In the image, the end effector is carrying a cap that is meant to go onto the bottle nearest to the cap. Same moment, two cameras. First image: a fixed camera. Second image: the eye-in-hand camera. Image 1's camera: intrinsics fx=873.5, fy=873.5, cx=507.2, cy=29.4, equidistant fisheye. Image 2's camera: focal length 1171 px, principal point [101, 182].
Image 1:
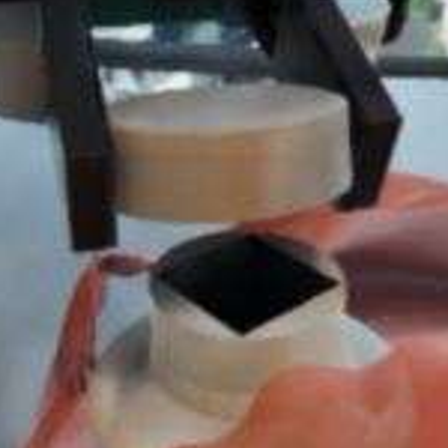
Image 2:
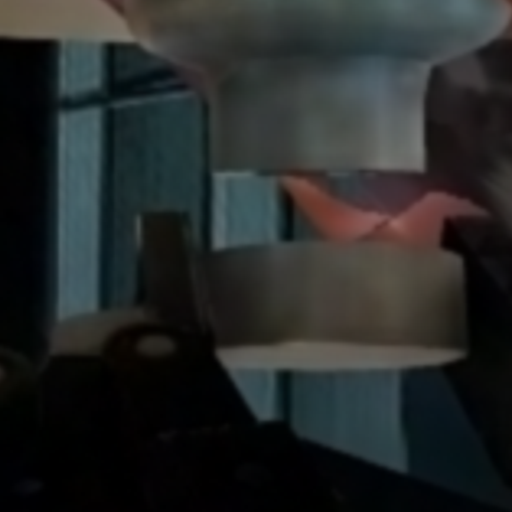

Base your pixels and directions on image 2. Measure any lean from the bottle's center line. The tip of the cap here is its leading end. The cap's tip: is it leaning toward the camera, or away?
away

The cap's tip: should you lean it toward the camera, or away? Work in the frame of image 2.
toward

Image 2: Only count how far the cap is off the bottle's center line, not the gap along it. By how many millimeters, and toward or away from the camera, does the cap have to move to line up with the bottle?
7.1 mm away from the camera.
